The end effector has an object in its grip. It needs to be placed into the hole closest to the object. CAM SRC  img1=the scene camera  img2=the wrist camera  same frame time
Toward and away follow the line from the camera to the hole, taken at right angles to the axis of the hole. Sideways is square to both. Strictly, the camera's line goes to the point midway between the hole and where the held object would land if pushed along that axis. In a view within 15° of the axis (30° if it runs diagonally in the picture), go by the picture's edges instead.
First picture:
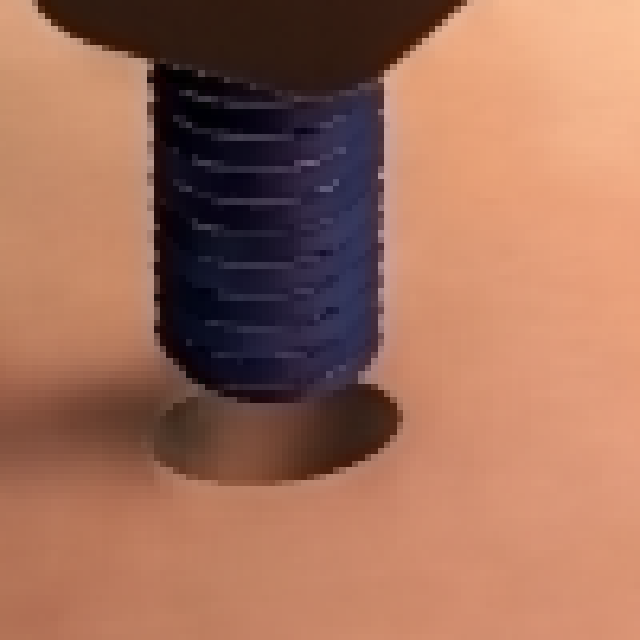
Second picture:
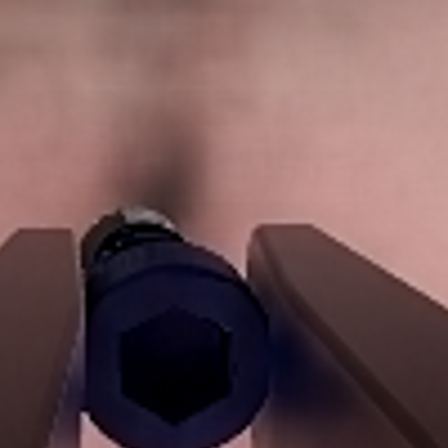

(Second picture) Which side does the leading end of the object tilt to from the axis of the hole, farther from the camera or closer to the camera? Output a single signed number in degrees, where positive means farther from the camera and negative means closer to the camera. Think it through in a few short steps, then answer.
Leading end at [142, 270]
20 mm back along its center line: [163, 331]
If it were straight, that would be at [231, 306]
The difference has a component of 49.9 px closer to the camera
At about 14.0 px/mm, that's 49.9 / 14.0 = 3.6 mm
Its back end leans asin(3.6 / 20) = 10° that way, so its leading end points farther from the camera
So: 10

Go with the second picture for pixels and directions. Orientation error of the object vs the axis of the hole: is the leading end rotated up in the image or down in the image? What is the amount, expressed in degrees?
9° up

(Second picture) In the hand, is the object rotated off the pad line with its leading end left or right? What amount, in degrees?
0°

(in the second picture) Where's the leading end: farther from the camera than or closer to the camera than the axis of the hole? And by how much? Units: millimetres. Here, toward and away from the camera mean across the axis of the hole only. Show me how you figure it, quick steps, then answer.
The second picture: leading end at [142, 270], hole at [131, 264]
The first picture: leading end at [268, 338], hole at [274, 424]
Let g be the gap along the axis, d the offset away from the second picture's camera, and s the offset downward in the second picture
s ≈ 0.1 mm
In the second picture it looks 1.0 mm out along the axis: 0.31 g + 0.95 d = 1.0
In the first picture it looks 3.1 mm out along the axis: 0.91 g + 0.38 d - 0.19 s = 3.1
Solving: g = 3.5 mm, d = -0.1 mm
So: 0.1 mm closer

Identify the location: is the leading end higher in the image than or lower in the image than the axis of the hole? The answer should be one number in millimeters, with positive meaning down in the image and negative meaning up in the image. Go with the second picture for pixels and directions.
0.1

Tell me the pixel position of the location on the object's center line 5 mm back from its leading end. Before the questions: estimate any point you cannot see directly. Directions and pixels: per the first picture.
[268, 223]

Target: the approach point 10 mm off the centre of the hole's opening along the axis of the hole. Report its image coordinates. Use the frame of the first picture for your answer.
[252, 167]

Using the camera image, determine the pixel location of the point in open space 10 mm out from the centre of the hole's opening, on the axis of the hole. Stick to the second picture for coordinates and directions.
[170, 280]

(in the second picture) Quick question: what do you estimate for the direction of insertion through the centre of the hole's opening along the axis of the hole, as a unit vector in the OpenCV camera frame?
[-0.17, 0.02, 0.99]

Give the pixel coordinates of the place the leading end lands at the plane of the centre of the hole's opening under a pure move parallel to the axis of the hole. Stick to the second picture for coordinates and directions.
[129, 265]

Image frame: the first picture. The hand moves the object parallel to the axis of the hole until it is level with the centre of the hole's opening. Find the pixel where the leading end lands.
[276, 425]

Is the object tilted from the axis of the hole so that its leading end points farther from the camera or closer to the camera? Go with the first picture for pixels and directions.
farther

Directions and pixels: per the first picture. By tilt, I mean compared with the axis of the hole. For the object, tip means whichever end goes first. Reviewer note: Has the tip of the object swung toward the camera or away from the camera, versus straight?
The tip has swung 13° away from the camera.
